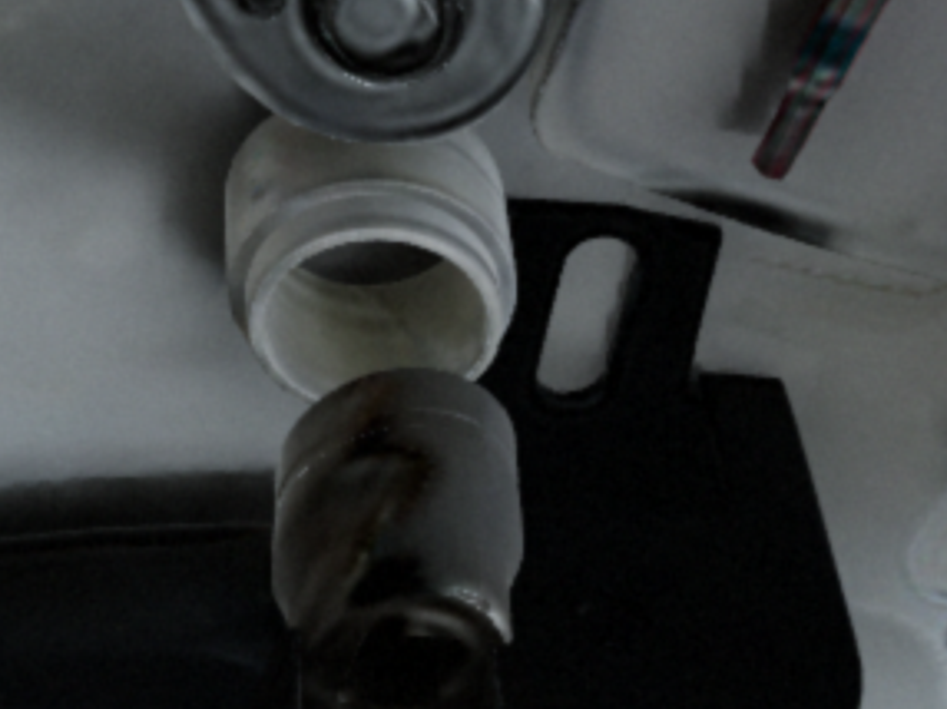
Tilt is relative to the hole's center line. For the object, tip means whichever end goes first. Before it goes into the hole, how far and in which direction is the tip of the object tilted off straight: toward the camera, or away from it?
2° away from the camera
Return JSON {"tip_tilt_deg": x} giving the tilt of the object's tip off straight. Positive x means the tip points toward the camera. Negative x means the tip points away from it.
{"tip_tilt_deg": -2}
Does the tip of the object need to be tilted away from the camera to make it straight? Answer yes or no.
no
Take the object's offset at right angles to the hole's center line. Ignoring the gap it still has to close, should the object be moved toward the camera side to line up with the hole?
No
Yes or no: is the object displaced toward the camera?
Yes
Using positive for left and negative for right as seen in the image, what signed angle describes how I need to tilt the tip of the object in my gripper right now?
4°
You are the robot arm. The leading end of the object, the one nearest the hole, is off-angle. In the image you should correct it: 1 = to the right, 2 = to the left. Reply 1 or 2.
2
